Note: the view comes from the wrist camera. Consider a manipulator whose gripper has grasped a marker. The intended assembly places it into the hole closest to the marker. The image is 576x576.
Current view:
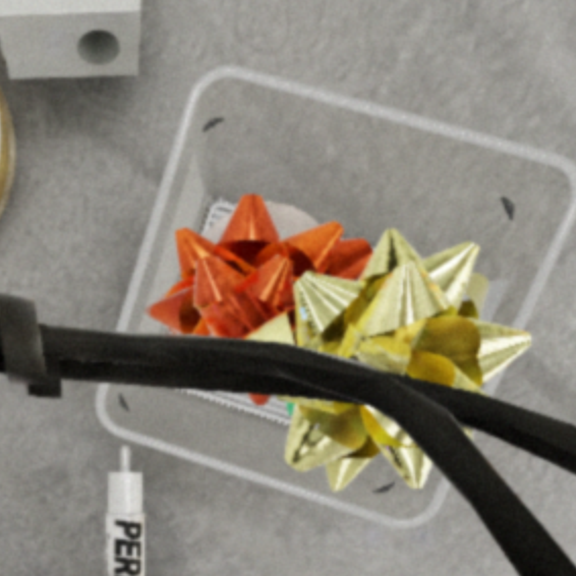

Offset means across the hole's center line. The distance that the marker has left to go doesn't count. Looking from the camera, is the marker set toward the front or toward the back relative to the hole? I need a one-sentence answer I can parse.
It is set toward the back.
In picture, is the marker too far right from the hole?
Yes
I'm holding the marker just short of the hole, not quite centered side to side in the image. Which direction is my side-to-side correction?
Leftward.
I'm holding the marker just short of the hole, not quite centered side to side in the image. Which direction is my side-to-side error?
Rightward.
